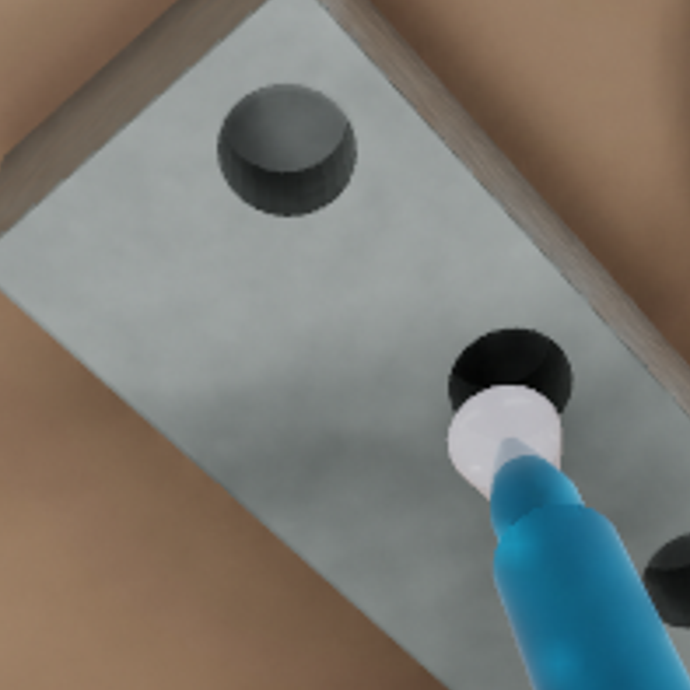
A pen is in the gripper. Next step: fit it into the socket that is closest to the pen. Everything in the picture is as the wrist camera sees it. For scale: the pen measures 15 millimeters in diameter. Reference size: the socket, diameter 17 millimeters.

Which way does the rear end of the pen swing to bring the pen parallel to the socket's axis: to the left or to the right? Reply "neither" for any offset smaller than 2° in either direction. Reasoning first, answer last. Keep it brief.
Leading end at [502, 431]
50 mm back along its center line: [587, 630]
If it were straight, that would be at [566, 648]
The difference has a component of 25.4 px to the right
At about 9.41 px/mm, that's 25.4 / 9.41 = 2.7 mm
Its rear end leans asin(2.7 / 50) = 3° that way, so its leading end points to the left
Answer: Left

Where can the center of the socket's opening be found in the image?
[510, 385]

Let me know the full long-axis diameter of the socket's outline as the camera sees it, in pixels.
126

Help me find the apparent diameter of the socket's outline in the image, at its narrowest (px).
111

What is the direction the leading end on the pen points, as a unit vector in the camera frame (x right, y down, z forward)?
[-0.22, -0.45, 0.87]

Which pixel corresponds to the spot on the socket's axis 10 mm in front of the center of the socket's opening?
[521, 418]

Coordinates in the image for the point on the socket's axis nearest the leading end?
[522, 421]

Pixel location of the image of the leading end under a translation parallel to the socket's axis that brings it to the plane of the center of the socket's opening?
[491, 394]
